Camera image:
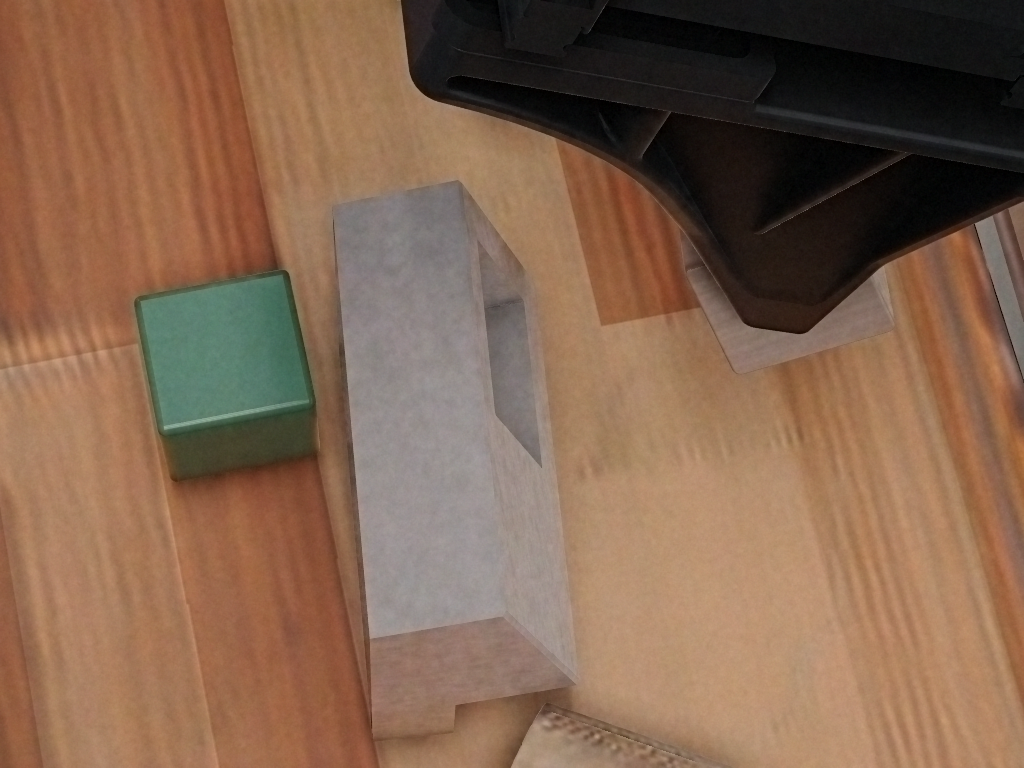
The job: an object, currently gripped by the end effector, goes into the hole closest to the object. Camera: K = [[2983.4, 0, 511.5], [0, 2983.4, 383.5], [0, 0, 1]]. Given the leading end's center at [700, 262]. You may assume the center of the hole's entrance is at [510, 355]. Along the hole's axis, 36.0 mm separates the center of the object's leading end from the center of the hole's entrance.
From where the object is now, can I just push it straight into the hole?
No. Tilt the object's back end 6° down in the image, pivoting on its leading end. Turn it 21° counterclockwise, as seen from its back end. Move the object 9.7 mm down in the image and 1.3 mm towards the camera. Then guide it straight in.
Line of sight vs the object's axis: 81°
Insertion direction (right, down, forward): [-0.96, 0.18, 0.21]
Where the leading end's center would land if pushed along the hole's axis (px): [501, 301]
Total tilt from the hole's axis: 6°
